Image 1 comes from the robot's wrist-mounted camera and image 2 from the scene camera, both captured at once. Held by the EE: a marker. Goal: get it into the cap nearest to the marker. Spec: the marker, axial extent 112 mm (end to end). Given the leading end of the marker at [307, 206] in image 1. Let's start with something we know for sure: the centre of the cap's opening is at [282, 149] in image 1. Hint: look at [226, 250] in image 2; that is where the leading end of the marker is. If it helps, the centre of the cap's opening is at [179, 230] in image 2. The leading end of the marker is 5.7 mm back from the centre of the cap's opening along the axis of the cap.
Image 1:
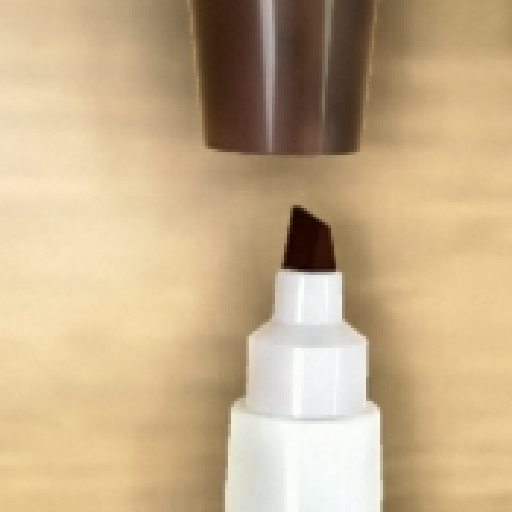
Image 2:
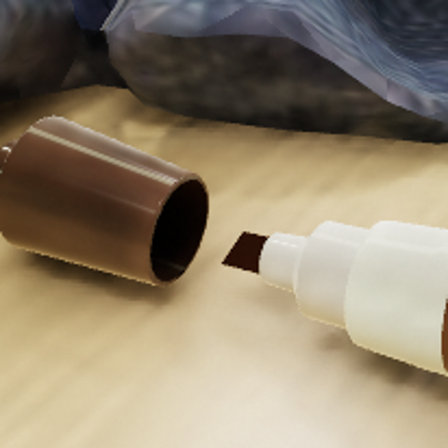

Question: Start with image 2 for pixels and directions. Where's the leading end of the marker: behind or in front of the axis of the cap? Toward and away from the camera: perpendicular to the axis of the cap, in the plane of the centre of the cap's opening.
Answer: Behind

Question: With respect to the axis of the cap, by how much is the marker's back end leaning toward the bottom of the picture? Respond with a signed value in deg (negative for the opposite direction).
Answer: -4

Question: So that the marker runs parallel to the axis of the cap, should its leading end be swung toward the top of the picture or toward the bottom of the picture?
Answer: Up

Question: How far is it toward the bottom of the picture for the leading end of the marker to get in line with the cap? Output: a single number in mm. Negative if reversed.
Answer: 0

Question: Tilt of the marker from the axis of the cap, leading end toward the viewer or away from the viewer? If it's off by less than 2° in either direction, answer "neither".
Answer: Away
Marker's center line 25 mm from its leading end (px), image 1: [302, 444]
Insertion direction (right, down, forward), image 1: [0.03, -0.94, -0.35]
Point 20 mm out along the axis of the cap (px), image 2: [317, 278]
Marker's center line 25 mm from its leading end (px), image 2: [404, 295]
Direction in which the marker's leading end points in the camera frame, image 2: [-0.85, -0.15, 0.51]
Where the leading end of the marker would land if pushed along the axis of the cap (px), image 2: [189, 237]
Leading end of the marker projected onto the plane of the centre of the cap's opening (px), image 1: [308, 148]

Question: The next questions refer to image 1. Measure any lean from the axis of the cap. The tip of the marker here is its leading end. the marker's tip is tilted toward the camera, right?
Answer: no
